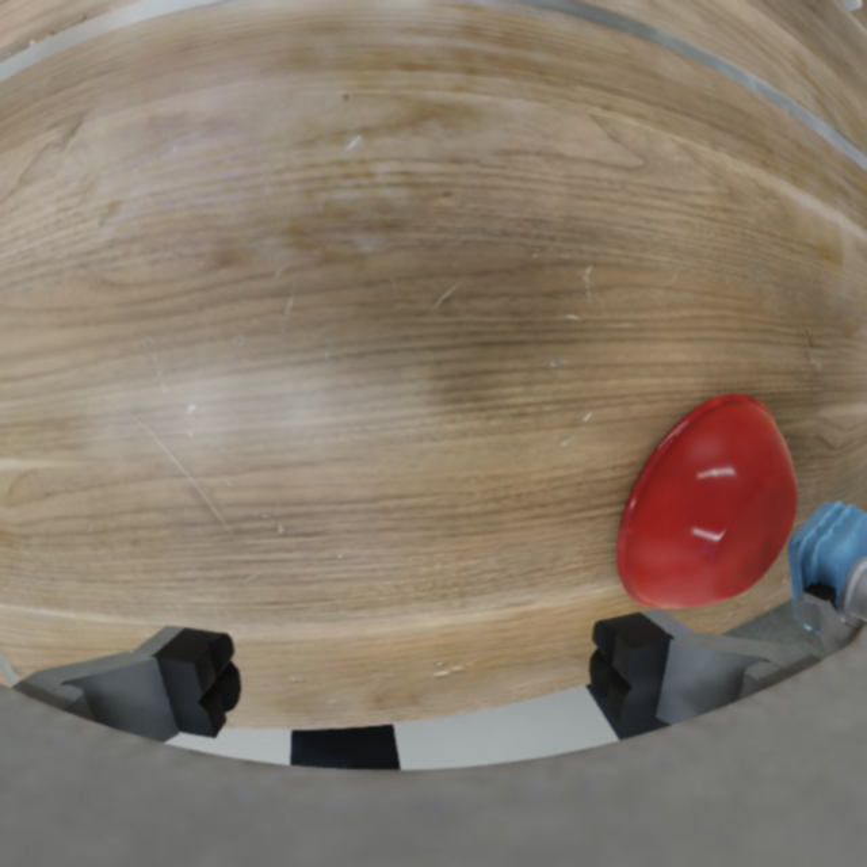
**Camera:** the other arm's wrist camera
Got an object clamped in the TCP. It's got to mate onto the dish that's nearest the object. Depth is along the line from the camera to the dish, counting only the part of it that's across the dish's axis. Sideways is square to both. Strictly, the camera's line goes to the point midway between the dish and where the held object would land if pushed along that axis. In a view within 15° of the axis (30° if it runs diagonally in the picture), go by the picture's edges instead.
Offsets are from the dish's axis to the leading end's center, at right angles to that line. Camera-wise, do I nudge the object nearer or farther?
farther

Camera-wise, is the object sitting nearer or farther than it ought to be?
nearer

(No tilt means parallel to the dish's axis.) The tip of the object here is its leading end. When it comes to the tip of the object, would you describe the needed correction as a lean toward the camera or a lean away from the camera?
Toward

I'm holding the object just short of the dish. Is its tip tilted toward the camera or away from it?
Away from the camera.

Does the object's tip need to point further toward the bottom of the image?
No

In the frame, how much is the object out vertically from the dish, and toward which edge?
6.5 mm, toward the top edge

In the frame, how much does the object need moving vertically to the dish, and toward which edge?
6.5 mm, toward the bottom edge
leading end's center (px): (810, 560)
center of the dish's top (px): (759, 540)
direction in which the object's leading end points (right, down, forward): [-0.11, -0.05, 0.99]
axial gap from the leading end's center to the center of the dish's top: 41.9 mm
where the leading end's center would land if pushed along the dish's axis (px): (761, 529)
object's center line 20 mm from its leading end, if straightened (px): (834, 577)
